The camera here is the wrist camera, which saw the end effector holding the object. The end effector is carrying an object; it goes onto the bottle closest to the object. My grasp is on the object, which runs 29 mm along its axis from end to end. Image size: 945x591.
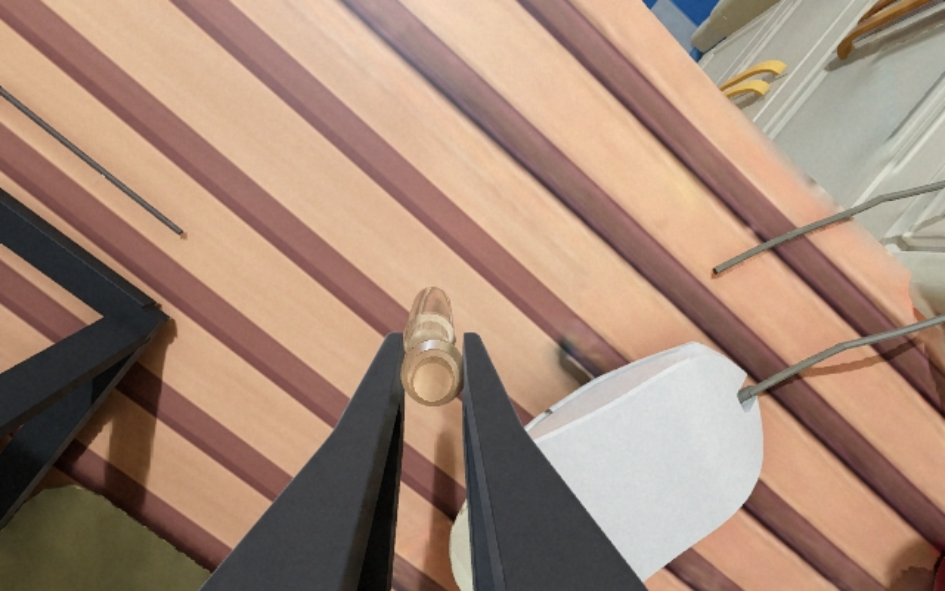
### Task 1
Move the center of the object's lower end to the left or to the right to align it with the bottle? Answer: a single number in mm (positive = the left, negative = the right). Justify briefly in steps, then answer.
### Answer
Leading end at (434, 367), bottle at (428, 350)
Gap along the axis ≈ 2.0 mm
Pushed straight on, it lands at (434, 365)
Its miss has a component of 7.5 px to the right
Scale that way ≈ 4.17 px/mm
Offset = 7.5 / 4.17 = 1.8 mm
Final answer: 1.8
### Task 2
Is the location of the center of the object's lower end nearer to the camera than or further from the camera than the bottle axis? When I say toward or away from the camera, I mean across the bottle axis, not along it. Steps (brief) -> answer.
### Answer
Leading end at (434, 367), bottle at (428, 350)
Gap along the axis ≈ 2.0 mm
Pushed straight on, it lands at (434, 365)
Its miss has a component of 14.1 px further from the camera
Scale that way ≈ 4.04 px/mm
Offset = 14.1 / 4.04 = 3.5 mm
Final answer: further
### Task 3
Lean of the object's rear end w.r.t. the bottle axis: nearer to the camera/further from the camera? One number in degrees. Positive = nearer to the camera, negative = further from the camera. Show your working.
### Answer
If it were straight, the object would be seen about 16° from end-on
It's seen about 5° from end-on
Its rear end leans 16 - 5 = 11° nearer to the camera, so its leading end points further from the camera
Final answer: 11
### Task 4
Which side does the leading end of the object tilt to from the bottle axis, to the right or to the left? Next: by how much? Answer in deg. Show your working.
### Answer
Leading end at (434, 367)
20 mm back along its center line: (433, 376)
If it were straight, that would be at (433, 396)
The difference has a component of 1.6 px to the left
At about 5.1 px/mm, that's 1.6 / 5.1 = 0.3 mm
Its rear end leans asin(0.3 / 20) = 1° that way, so its leading end points to the right
Final answer: right, 1 degree
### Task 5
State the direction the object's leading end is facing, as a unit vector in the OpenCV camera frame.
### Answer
[-0.06, 0.06, 1.00]
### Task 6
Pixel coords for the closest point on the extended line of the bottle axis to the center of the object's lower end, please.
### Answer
(428, 352)
